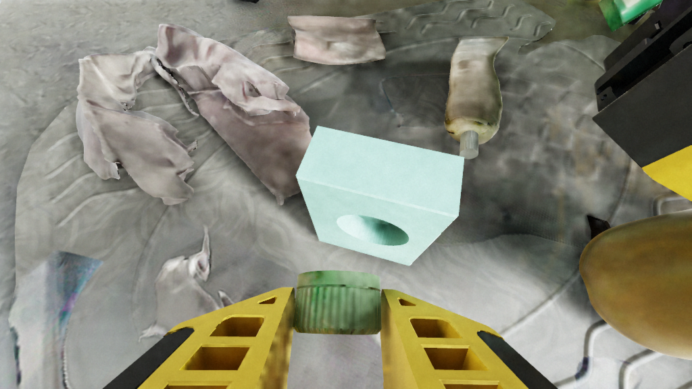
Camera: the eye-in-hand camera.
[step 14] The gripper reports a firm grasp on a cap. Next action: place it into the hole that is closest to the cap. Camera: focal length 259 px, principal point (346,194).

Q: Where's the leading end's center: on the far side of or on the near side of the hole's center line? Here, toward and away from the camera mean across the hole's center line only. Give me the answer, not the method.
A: near side
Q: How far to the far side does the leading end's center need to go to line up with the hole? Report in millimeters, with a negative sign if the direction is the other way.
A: 7.7
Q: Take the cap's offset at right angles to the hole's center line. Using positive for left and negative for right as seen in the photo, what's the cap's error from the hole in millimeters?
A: +7.4 mm
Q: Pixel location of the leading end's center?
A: (339,278)
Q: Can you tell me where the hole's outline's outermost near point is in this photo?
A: (376,218)
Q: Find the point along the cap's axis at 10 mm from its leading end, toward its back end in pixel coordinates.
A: (337,309)
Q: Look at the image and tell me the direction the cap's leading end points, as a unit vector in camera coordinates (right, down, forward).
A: [0.02, -0.89, 0.45]
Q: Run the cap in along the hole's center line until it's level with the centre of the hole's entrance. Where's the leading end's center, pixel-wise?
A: (355,220)
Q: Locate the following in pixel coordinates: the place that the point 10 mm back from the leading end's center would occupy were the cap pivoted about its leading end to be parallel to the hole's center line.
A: (330,307)
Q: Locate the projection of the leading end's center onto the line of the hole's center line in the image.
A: (357,286)
